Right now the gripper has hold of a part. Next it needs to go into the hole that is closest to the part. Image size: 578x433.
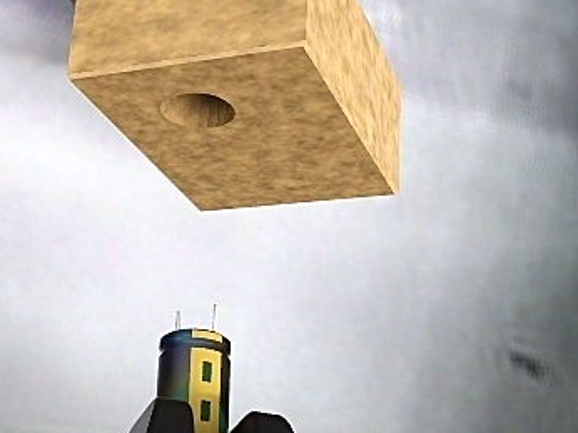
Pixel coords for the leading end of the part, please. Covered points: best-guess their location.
(197, 307)

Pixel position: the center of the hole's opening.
(198, 111)

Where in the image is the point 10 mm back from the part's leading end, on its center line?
(193, 388)

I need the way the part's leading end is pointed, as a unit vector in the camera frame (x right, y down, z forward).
[0.06, -0.90, 0.43]

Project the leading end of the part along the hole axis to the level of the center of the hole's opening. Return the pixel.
(215, 81)

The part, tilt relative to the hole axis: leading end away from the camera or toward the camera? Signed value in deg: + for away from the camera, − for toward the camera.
6

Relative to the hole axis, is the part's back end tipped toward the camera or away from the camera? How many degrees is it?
toward, 6°

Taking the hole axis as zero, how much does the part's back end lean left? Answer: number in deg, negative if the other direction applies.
-2

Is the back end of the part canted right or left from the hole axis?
right

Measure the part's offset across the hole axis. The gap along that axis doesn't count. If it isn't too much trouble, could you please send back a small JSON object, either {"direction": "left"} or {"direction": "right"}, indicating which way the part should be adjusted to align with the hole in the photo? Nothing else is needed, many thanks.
{"direction": "left"}

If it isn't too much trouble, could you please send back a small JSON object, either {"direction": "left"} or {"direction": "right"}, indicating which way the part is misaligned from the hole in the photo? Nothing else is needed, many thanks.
{"direction": "right"}

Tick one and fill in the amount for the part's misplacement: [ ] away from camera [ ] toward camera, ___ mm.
Toward camera, 8.4 mm

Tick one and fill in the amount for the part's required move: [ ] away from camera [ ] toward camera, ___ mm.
Away from camera, 8.4 mm
